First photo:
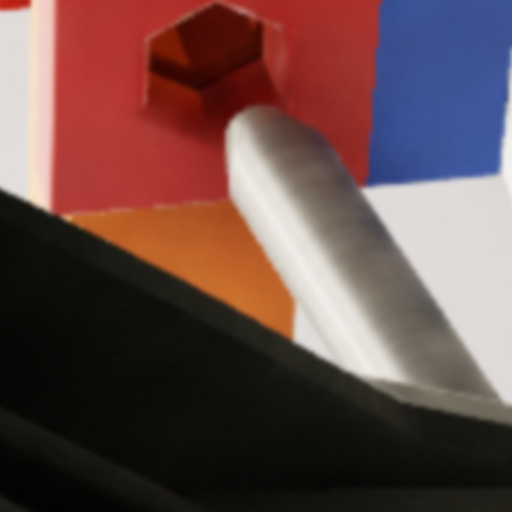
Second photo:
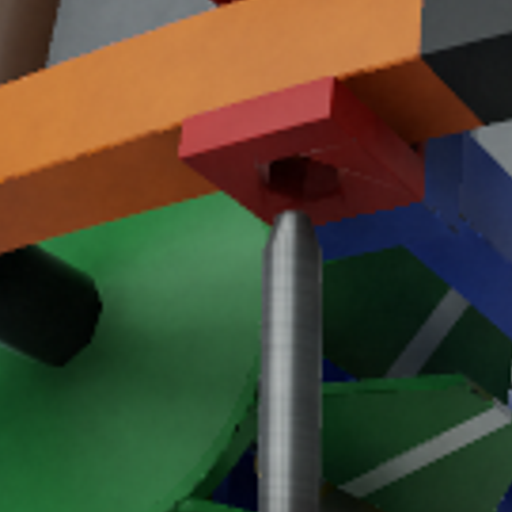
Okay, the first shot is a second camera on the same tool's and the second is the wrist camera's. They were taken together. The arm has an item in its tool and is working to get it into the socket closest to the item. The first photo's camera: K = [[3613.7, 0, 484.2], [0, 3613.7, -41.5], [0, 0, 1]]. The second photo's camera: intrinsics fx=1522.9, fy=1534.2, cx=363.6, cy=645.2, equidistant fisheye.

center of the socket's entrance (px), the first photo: (215, 73)
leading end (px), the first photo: (252, 127)
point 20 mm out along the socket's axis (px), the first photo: (294, 300)
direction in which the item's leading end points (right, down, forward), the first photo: [-0.42, -0.55, 0.72]
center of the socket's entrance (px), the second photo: (300, 179)
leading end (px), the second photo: (292, 214)
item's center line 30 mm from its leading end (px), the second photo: (289, 510)
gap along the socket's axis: 3 mm
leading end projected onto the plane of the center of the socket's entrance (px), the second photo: (295, 189)
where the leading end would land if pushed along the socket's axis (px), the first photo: (241, 96)
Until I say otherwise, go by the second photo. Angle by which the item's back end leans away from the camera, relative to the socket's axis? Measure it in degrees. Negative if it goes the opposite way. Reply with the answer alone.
+9.6
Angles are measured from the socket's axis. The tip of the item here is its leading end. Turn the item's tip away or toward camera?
away
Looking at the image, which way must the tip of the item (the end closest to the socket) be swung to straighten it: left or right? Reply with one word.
right
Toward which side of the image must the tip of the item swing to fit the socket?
Right
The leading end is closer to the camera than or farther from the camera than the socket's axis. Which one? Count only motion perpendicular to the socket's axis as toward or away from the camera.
farther
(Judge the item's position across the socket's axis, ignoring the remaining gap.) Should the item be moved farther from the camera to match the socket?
No
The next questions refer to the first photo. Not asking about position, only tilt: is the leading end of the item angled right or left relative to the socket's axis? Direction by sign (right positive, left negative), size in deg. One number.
-9.1
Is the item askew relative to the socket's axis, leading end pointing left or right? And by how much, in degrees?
left, 9.1°
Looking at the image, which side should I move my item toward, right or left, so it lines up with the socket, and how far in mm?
Left, 1 mm
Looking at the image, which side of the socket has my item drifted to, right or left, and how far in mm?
Right, 1 mm
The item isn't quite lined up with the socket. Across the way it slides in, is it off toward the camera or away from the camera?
away
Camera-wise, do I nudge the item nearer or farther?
nearer
